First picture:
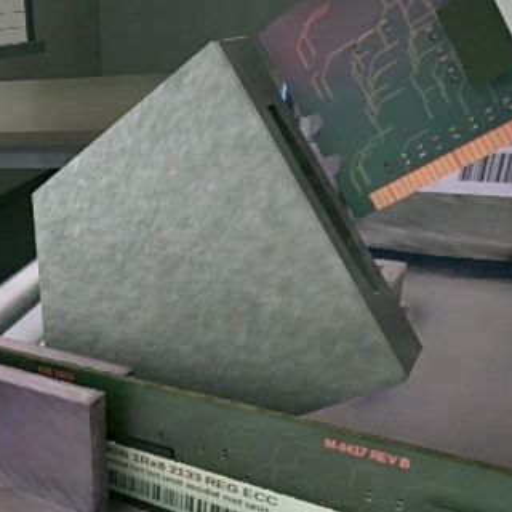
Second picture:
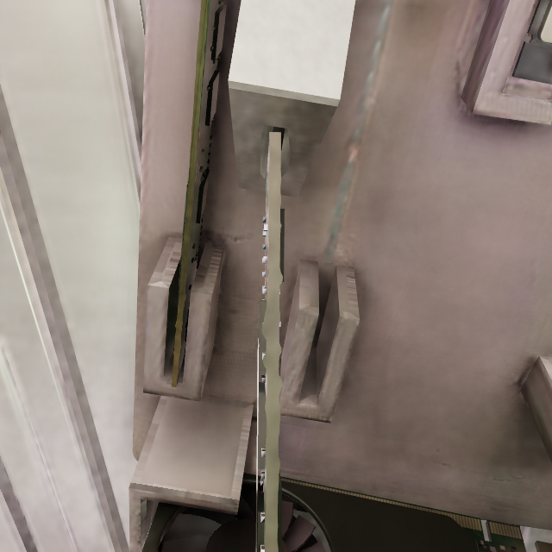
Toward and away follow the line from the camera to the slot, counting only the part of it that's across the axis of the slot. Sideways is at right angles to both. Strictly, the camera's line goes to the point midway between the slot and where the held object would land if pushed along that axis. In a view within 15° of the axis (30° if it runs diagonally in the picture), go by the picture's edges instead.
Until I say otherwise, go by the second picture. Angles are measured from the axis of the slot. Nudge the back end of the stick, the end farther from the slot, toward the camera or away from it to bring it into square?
Toward the camera
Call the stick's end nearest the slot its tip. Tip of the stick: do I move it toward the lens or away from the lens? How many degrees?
Away from the lens, 2°
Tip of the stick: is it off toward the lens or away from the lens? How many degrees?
Toward the lens, 2°
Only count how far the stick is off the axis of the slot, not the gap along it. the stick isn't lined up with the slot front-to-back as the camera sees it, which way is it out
forward, toward the camera
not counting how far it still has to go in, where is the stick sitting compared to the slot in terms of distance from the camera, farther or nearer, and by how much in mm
nearer, 10.3 mm
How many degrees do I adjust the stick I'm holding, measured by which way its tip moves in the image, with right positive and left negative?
9°
